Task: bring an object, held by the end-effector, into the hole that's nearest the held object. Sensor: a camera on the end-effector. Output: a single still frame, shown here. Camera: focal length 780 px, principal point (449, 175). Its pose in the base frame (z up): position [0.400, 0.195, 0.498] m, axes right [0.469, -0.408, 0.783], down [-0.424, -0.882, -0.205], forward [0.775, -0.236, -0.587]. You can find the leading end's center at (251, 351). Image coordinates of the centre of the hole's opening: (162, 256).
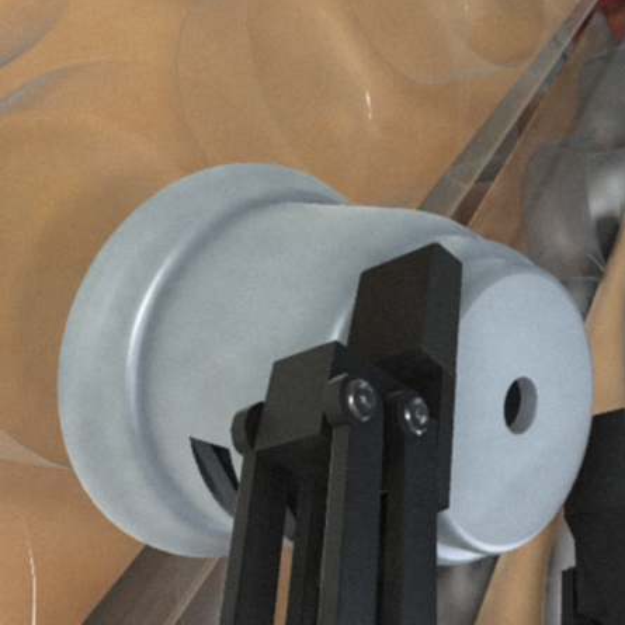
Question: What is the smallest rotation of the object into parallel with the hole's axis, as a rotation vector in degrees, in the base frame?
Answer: [-6, 9, 0]
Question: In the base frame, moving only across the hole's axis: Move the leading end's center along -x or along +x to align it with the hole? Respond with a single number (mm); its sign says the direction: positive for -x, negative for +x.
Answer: 0.2
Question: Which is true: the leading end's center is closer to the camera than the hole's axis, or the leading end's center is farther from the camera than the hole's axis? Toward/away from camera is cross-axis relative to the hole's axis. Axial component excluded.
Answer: Farther
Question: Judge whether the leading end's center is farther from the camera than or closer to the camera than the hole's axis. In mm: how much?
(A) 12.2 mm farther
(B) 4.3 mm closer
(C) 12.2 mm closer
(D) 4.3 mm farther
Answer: A
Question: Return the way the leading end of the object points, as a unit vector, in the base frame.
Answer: [0.15, 0.11, -0.98]
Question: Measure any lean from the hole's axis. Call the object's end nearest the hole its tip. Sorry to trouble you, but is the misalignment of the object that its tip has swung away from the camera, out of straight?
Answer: Yes
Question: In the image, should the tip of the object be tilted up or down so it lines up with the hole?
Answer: down
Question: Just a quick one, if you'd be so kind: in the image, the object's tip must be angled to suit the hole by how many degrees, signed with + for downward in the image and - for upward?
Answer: +10°
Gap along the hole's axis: 12.5 mm
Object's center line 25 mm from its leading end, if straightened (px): (321, 343)
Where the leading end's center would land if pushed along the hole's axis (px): (219, 355)
